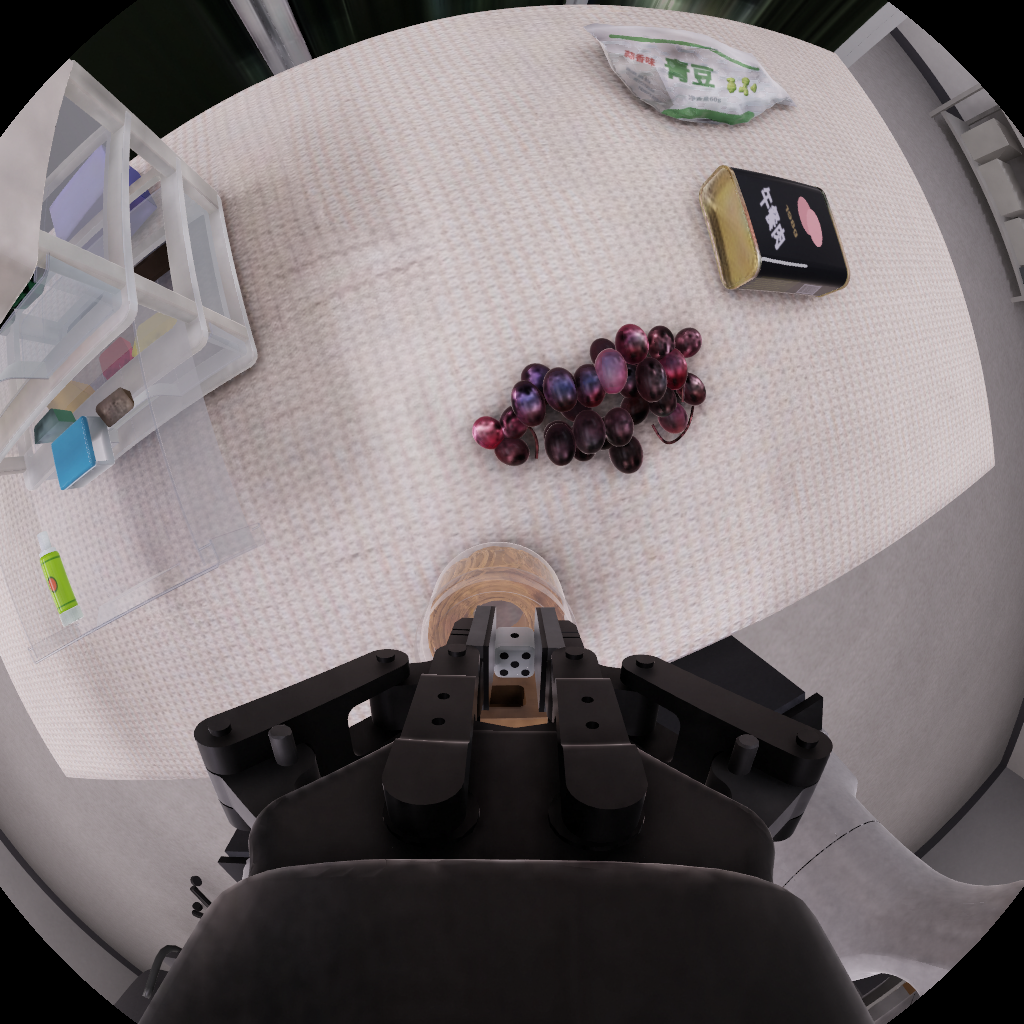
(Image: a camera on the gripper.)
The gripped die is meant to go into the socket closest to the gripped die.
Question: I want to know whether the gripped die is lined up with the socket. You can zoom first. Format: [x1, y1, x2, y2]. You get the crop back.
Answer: [450, 600, 590, 740]
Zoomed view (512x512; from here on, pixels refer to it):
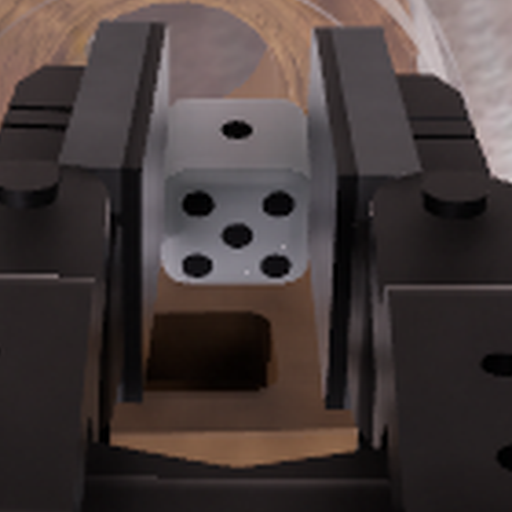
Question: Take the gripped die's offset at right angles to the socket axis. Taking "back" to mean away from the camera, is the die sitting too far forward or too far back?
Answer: too far back
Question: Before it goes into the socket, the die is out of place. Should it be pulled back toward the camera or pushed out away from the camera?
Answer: Pulled back
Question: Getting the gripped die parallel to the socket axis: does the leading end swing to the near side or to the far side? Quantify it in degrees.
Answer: 10° to the near side
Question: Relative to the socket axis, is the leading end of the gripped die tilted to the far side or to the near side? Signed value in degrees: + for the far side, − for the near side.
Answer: 10
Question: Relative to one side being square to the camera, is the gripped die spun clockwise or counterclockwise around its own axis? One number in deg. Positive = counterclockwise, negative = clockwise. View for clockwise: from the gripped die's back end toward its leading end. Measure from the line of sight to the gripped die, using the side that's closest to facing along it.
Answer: 2
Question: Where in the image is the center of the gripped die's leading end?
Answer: (233, 248)
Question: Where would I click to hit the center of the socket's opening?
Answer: (198, 350)
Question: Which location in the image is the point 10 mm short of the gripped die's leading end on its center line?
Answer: (235, 172)
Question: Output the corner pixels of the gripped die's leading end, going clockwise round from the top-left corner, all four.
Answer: (165, 206), (298, 206), (307, 292), (163, 292)
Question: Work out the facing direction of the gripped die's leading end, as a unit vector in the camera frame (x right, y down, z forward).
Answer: [-0.02, 0.95, 0.31]
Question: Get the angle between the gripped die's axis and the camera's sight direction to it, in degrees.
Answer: 51
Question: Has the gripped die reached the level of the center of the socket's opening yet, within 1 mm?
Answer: No
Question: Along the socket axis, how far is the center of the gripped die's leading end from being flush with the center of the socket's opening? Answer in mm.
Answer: 10.2 mm
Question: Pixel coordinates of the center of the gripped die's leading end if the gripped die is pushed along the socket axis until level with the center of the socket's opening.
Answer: (231, 329)
